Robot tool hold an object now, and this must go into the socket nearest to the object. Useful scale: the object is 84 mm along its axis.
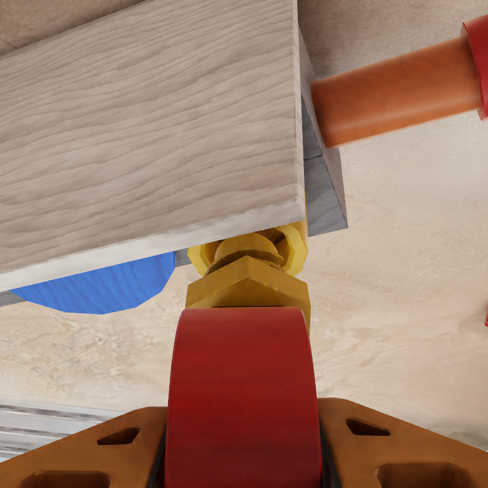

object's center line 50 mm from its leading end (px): [249, 416]
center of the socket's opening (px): [246, 253]
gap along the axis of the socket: 4.2 mm
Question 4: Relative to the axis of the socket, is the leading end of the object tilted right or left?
left
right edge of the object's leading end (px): [277, 256]
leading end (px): [246, 255]
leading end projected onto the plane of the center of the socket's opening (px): [247, 243]
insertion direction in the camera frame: [0.06, -0.71, 0.71]
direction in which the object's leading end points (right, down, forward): [0.01, -0.51, 0.86]
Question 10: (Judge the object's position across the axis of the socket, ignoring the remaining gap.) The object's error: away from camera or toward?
Toward the camera.
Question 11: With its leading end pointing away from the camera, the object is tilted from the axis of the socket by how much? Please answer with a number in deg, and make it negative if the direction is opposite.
14
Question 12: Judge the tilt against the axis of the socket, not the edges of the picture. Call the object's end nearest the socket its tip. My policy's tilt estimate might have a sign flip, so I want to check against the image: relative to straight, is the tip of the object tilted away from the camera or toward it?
The tip is tilted away from the camera.
